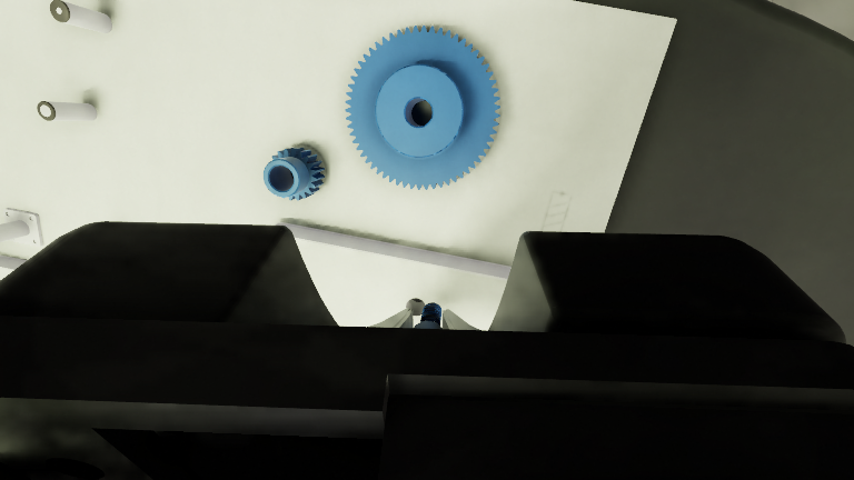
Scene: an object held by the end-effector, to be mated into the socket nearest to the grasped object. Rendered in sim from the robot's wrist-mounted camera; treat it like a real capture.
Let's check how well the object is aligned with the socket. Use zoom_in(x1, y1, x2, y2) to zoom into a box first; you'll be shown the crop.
zoom_in(360, 240, 480, 360)
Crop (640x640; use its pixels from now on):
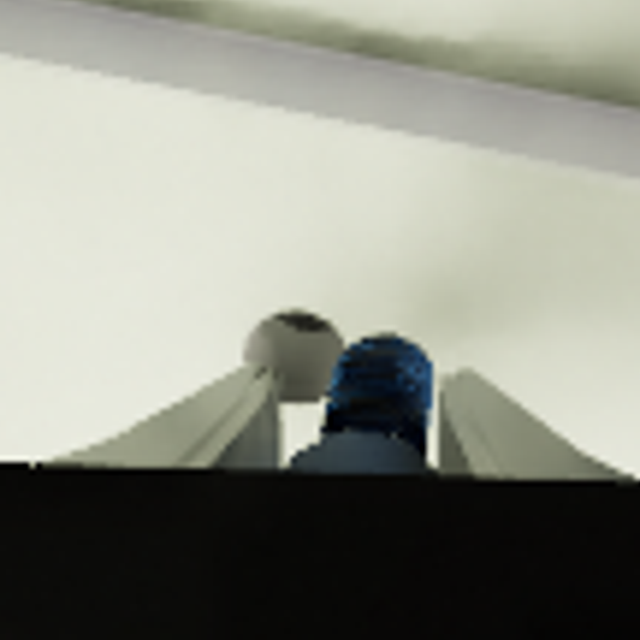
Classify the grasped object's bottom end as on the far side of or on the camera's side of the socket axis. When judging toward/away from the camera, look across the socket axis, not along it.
camera's side
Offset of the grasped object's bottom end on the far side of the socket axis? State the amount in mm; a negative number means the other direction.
-4.7
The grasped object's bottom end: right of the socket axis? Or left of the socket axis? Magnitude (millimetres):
right, 7.6 mm
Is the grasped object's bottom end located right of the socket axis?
yes
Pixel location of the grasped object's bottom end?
(384, 375)
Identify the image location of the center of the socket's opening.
(295, 358)
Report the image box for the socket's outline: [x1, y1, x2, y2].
[244, 311, 347, 404]
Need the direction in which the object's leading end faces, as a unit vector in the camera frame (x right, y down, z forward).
[0.10, -0.29, 0.95]
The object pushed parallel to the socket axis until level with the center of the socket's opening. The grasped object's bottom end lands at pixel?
(391, 326)
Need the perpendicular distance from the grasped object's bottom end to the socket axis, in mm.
9.0 mm
